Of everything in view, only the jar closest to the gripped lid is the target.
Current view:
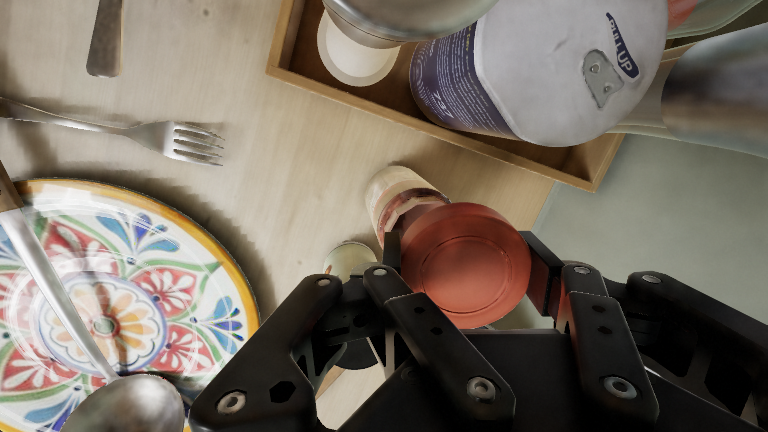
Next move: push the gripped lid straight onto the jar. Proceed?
Not yet. Tilt the gripped lid's rear end 8 degrees right and 5 degrees toward the top of the picture, pivoting on its leading end. Move the gripped lid 1.4 mm left and 9.6 mm toward the bottom of the picture. Then push it straight on.

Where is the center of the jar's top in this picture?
(427, 240)

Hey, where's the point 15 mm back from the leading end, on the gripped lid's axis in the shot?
(465, 277)

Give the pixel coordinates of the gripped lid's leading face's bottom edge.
(453, 309)

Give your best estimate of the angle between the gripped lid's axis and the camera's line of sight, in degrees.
32 degrees

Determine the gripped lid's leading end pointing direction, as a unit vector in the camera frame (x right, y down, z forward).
[0.00, -0.38, 0.92]

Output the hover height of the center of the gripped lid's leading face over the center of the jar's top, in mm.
47.0 mm

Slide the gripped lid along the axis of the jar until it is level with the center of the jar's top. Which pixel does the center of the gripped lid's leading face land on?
(430, 225)
